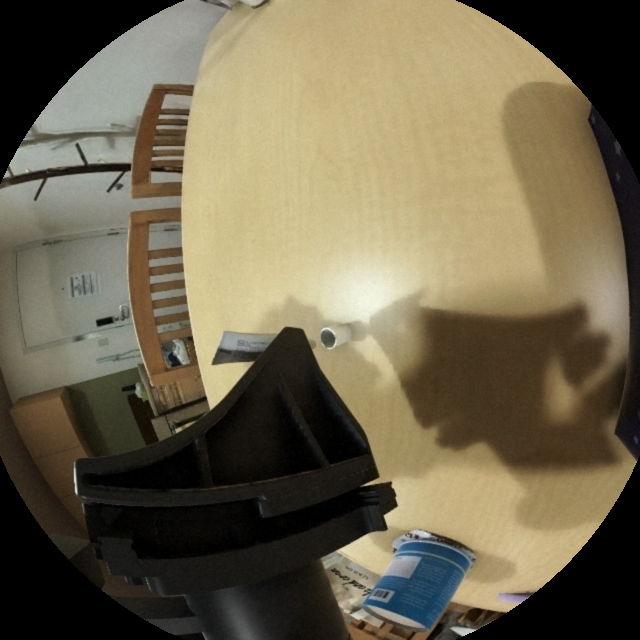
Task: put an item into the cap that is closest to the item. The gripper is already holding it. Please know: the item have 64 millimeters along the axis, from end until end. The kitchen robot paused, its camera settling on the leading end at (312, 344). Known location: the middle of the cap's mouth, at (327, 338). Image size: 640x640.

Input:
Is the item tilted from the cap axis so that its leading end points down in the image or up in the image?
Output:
Down
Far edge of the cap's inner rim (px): (321, 340)
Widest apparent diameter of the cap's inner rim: 19 px
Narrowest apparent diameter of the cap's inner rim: 14 px
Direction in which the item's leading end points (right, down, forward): [0.69, 0.02, 0.72]
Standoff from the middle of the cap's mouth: 14 mm
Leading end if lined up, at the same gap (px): (313, 343)
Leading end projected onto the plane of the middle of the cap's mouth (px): (327, 338)
